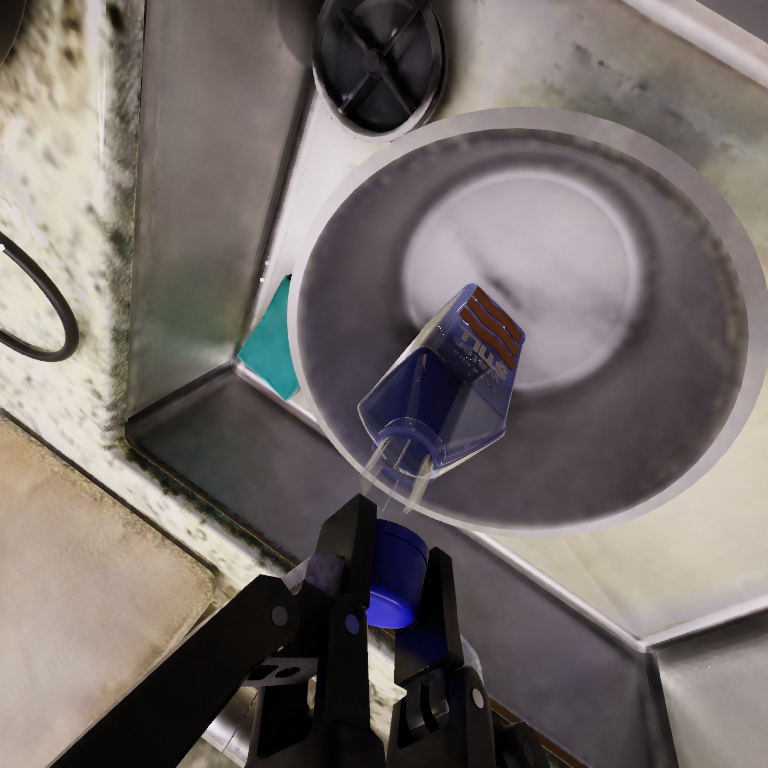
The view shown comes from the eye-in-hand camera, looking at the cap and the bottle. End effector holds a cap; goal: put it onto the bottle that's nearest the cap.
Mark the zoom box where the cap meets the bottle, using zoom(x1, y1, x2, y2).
zoom(280, 420, 530, 670)
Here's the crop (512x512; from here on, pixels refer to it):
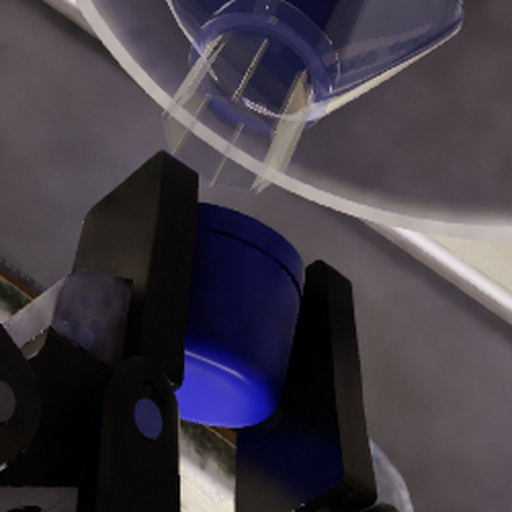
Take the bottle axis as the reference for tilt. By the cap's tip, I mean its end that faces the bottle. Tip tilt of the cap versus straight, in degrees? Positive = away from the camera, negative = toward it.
-7°
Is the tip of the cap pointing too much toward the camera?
Yes
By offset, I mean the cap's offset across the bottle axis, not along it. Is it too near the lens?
No
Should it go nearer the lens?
Yes
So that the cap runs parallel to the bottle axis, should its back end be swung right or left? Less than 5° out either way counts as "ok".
left
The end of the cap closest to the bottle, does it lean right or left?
It leans left.
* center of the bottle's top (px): [221, 144]
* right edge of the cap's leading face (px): [301, 285]
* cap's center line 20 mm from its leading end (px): [183, 372]
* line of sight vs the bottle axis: 49°
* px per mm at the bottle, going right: 5.2
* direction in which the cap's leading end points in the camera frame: [0.25, -0.62, 0.74]
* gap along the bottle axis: 20 mm
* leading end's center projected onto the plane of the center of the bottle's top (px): [253, 172]
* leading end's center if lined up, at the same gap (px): [180, 221]
